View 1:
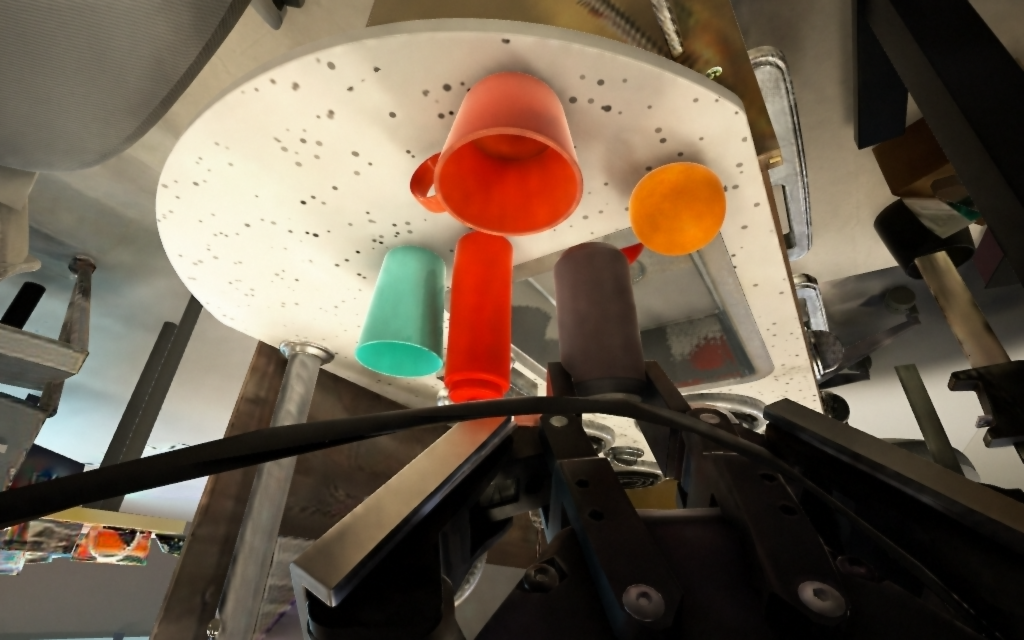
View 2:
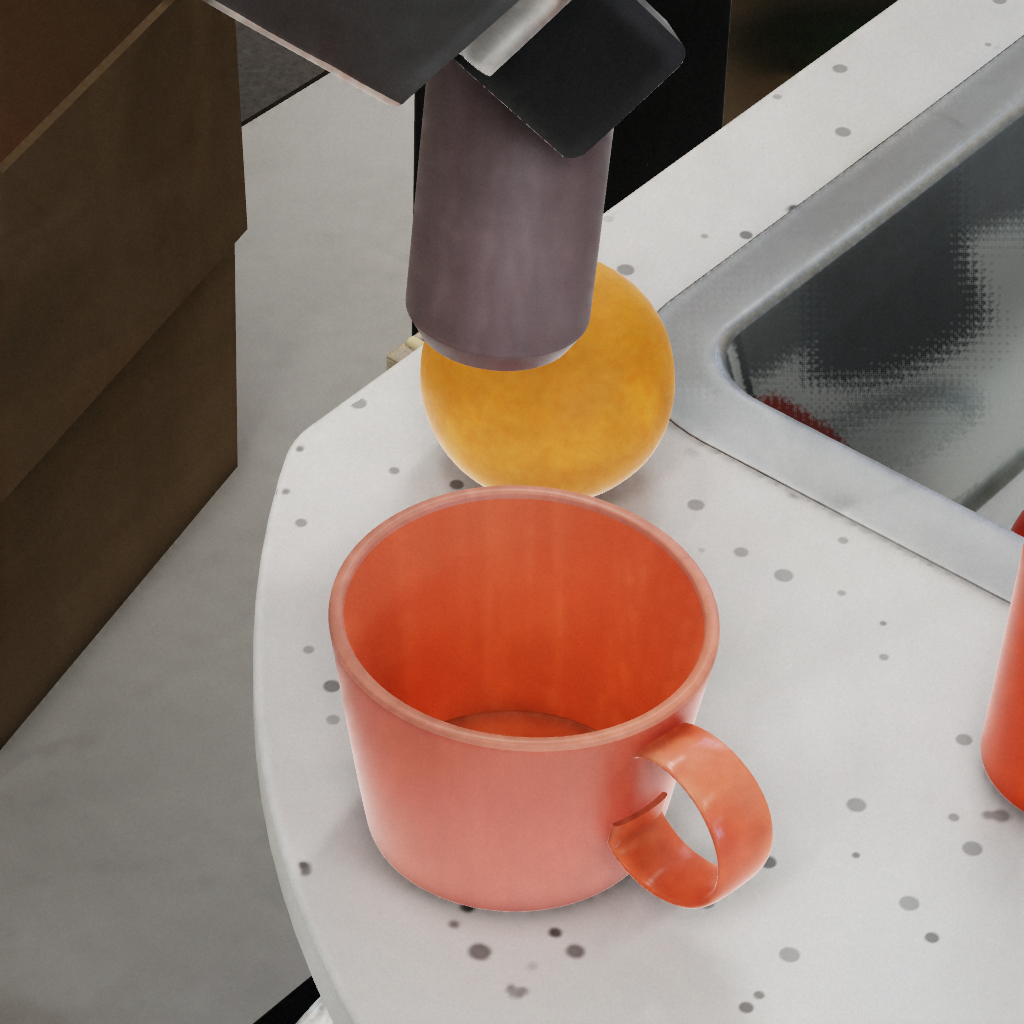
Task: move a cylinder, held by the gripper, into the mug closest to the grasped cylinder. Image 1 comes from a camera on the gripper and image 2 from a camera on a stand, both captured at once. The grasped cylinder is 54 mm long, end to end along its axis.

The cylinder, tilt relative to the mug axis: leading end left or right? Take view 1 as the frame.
Left
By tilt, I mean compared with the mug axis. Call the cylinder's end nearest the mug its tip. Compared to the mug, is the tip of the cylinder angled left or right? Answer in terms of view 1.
Left.
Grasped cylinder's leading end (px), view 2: (495, 330)
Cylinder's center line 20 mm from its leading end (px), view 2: (508, 213)
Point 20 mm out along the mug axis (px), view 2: (530, 509)
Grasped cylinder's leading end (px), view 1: (589, 258)
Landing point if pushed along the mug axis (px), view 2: (489, 475)
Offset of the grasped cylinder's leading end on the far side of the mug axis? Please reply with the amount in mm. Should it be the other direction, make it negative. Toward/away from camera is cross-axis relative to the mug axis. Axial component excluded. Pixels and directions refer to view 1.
6.8
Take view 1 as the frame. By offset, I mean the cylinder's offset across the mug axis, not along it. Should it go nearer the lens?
Yes
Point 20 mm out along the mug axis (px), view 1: (505, 229)
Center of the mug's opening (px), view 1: (508, 190)
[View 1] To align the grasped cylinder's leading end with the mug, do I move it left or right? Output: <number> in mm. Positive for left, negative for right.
31.0
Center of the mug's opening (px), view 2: (525, 612)
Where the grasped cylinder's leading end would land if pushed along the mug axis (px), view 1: (586, 201)
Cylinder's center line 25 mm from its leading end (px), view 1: (596, 320)
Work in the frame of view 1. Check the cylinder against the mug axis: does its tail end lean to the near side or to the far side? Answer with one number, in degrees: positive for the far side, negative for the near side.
5.6
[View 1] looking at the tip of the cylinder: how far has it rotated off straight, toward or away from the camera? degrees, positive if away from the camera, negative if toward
-5.6°
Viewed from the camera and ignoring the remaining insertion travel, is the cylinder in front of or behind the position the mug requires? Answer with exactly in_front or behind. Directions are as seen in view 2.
behind
